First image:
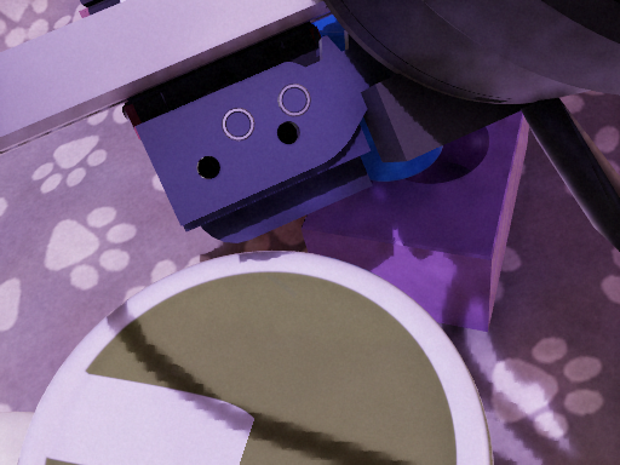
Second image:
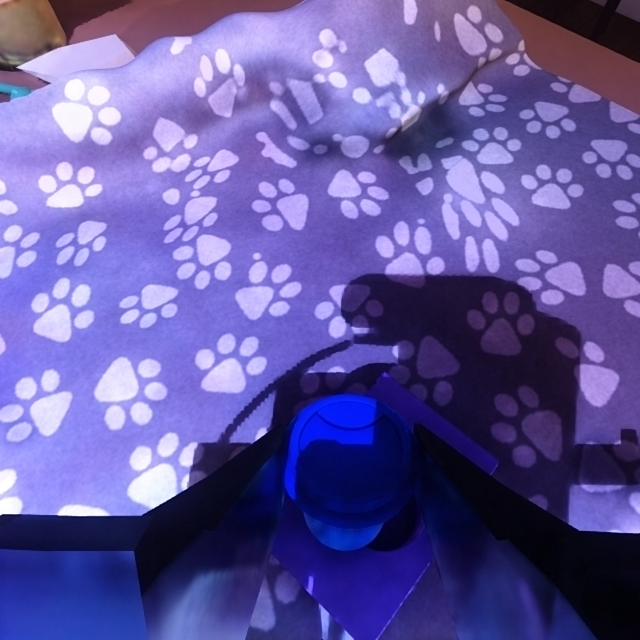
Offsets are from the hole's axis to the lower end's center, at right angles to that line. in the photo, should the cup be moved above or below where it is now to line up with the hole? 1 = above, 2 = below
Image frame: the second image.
1
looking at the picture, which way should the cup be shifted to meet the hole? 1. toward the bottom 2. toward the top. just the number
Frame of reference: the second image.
2
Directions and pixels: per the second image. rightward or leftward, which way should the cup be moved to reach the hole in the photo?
rightward
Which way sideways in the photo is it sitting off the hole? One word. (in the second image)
left
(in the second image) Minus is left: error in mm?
-14 mm
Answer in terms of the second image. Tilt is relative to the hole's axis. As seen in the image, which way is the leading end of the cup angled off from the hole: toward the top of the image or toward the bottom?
bottom
